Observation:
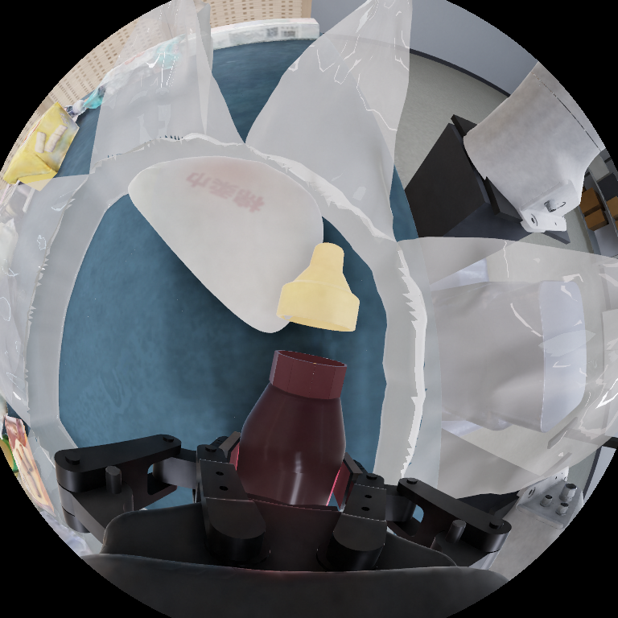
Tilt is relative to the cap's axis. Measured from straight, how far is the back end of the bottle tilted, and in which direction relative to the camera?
3°, away from the camera

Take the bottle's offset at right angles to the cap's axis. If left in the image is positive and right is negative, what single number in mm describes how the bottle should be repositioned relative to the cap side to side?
+2 mm

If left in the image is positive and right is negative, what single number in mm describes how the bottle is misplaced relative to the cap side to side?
-2 mm
